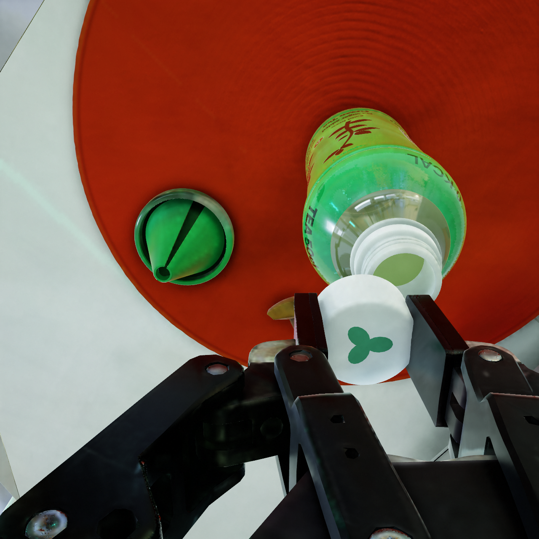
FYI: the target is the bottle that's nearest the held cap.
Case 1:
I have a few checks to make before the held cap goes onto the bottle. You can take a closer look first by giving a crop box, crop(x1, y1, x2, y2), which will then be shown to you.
crop(220, 150, 480, 410)
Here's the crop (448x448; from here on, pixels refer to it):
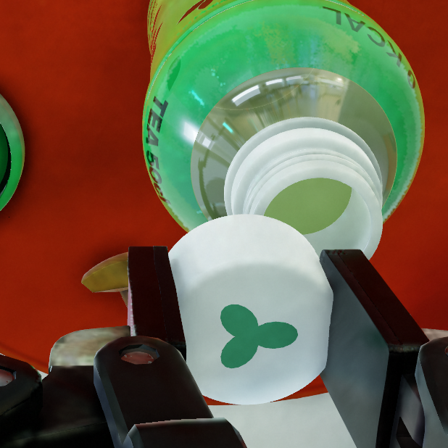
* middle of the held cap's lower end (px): (238, 286)
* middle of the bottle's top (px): (316, 229)
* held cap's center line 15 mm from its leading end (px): (251, 331)
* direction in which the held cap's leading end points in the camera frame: [0.00, -0.44, 0.90]
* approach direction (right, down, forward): [0.07, -0.39, 0.92]
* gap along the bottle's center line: 13.4 mm
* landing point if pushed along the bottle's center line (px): (233, 254)
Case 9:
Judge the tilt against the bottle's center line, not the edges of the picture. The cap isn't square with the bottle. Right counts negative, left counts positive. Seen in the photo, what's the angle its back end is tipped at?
-3°
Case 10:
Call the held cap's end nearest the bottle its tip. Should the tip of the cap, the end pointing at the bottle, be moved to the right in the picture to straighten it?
Yes
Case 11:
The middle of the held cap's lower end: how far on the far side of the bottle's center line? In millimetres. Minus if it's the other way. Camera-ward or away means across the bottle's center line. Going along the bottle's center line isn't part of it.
+0.9
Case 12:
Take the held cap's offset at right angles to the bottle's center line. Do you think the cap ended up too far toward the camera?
No
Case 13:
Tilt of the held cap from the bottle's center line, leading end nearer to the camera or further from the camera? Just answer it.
nearer
